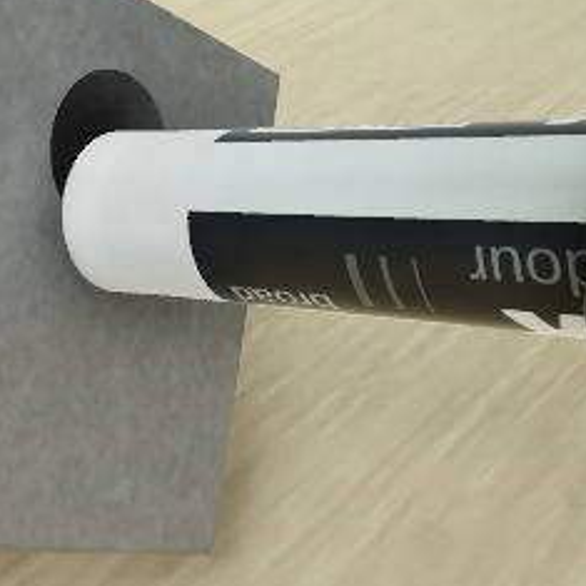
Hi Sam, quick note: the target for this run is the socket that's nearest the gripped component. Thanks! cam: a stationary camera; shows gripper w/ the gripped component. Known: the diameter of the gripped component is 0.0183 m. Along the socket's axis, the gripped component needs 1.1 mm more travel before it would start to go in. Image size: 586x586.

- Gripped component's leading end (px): [117, 211]
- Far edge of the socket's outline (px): [167, 153]
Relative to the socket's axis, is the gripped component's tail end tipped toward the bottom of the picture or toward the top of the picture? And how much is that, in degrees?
Down, 0.4°
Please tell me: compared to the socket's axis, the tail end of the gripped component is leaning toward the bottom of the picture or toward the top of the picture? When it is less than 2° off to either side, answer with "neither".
neither
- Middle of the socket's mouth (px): [112, 152]
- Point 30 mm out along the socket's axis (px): [337, 144]
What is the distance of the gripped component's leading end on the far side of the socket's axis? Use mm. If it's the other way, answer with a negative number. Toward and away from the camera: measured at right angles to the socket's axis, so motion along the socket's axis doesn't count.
-0.3
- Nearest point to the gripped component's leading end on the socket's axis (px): [119, 152]
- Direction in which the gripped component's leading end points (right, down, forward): [-0.70, 0.04, 0.71]
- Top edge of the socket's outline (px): [111, 69]
